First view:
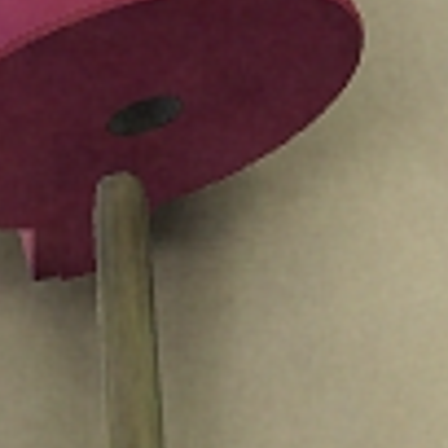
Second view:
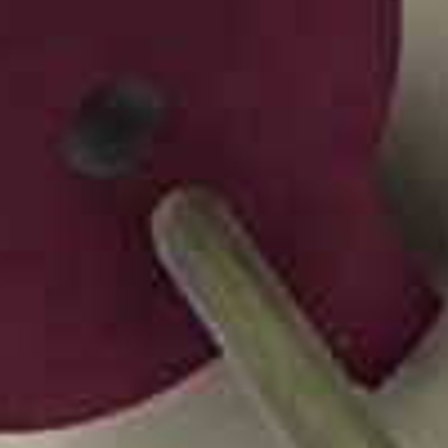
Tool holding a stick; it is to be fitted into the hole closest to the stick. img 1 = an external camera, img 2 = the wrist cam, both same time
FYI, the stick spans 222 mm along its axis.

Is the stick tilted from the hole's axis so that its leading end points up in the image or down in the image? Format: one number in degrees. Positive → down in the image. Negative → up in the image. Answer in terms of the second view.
-12

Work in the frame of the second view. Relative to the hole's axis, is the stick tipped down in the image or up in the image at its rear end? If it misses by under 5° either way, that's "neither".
Down

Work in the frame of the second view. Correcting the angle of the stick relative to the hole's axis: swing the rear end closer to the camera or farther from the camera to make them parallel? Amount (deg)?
Closer, 6°

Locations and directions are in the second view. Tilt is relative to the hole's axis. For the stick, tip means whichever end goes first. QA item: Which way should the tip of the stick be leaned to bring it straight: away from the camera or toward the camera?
The tip should be leaned 6° away from the camera.

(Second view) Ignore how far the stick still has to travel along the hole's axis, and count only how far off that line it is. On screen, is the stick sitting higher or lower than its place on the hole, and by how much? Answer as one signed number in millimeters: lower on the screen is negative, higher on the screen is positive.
-1.9 mm

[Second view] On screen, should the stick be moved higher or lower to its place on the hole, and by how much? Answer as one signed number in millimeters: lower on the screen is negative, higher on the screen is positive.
+1.9 mm

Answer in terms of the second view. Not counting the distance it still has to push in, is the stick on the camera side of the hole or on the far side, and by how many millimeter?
On the far side, 6.3 mm.

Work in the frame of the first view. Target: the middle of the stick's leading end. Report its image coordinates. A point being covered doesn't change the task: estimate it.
(119, 178)

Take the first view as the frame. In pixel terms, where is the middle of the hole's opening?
(145, 115)

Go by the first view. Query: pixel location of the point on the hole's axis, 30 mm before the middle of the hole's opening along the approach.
(255, 440)

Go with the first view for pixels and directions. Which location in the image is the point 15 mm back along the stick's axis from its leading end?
(129, 344)

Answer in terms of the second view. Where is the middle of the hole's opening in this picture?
(112, 128)

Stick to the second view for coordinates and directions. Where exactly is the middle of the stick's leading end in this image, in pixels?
(177, 208)

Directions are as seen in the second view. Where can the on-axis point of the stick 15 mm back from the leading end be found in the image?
(265, 337)

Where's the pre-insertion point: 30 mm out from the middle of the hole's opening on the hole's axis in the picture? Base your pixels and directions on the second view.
(347, 280)

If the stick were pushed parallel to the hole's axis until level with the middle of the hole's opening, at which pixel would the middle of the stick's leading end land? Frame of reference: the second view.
(161, 198)

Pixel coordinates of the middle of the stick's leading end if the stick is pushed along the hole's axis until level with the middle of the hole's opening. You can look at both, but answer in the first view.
(111, 155)

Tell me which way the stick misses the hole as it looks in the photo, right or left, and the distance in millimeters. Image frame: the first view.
Left, 3.8 millimeters

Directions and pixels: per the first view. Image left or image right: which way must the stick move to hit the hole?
Image right
